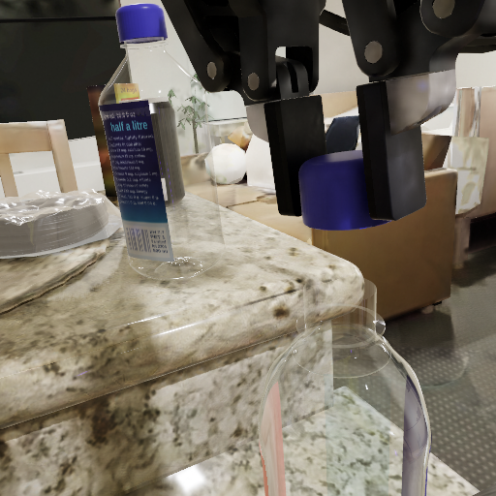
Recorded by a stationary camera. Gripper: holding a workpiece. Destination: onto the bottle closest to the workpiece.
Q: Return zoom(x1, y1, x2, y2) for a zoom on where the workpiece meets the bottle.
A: zoom(250, 110, 470, 330)
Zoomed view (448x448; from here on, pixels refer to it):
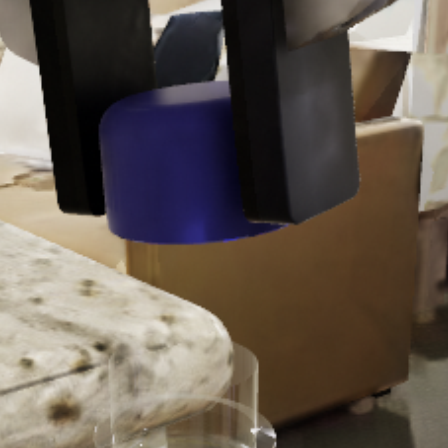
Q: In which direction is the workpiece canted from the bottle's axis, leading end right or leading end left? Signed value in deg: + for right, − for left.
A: 4
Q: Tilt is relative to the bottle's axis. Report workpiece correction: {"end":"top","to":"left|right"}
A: {"end":"top","to":"right"}
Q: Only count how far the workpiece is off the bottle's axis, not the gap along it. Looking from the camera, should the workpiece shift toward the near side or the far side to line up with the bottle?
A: Far side
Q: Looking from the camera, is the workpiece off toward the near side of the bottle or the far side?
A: Near side
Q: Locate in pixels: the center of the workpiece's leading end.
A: (205, 217)
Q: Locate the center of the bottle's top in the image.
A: (182, 361)
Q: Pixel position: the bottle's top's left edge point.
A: (107, 361)
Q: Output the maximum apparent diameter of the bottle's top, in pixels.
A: 147 px
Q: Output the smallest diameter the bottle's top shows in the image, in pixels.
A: 58 px
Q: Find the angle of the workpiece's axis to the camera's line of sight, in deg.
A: 76°
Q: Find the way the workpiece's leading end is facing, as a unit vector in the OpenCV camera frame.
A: [0.14, 0.95, 0.29]
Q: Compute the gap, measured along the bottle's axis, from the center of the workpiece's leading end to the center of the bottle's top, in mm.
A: 26.9 mm
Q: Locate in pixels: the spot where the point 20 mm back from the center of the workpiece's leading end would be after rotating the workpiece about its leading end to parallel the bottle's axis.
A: (203, 92)
